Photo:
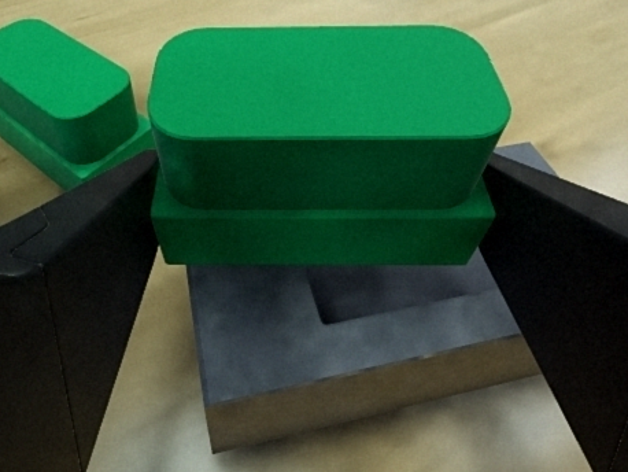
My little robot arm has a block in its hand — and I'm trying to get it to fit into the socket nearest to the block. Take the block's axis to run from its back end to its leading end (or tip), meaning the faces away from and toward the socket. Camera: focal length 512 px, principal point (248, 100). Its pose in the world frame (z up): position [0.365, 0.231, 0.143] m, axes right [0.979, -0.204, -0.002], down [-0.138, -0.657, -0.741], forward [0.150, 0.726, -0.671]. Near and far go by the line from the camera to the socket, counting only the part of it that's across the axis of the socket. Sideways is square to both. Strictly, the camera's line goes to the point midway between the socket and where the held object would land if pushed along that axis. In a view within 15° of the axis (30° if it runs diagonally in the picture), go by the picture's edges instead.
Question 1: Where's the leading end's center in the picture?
(309, 200)
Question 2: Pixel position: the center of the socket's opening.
(425, 236)
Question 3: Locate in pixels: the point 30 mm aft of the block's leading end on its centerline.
(319, 112)
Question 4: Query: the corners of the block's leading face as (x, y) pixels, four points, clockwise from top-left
(179, 147), (433, 146), (468, 265), (163, 265)
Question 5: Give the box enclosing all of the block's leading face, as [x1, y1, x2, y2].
[163, 146, 468, 265]
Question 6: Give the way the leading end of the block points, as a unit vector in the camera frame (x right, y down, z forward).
[0.03, 0.69, 0.72]
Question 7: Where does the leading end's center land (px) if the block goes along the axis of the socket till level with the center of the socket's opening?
(305, 237)
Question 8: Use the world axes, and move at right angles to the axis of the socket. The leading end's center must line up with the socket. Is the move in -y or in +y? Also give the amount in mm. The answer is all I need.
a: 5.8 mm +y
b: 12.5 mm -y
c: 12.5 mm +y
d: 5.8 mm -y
d
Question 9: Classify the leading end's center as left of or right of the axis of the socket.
Left
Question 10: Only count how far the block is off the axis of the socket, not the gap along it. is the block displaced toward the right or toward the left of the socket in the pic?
toward the left
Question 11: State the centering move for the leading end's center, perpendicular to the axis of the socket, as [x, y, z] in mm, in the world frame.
[29.3, -5.8, 0.0]
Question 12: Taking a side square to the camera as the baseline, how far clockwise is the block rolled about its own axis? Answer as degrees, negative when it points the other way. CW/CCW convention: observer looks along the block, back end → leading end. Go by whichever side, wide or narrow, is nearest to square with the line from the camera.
-9
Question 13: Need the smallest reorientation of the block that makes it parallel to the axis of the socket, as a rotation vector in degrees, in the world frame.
[-4, 2, 0]
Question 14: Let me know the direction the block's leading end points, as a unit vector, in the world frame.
[0.04, 0.06, -1.00]
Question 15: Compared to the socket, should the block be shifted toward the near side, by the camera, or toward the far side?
Toward the far side, 11.4 mm.
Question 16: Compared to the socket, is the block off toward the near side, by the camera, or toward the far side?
Toward the near side, 11.4 mm.
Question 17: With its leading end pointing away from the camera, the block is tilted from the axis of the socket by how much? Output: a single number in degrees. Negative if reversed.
4
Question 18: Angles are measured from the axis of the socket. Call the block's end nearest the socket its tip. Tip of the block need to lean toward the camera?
Yes
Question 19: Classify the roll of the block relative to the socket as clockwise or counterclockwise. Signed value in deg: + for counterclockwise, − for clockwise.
-13
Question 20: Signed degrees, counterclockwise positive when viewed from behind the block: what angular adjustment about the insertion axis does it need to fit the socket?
+13
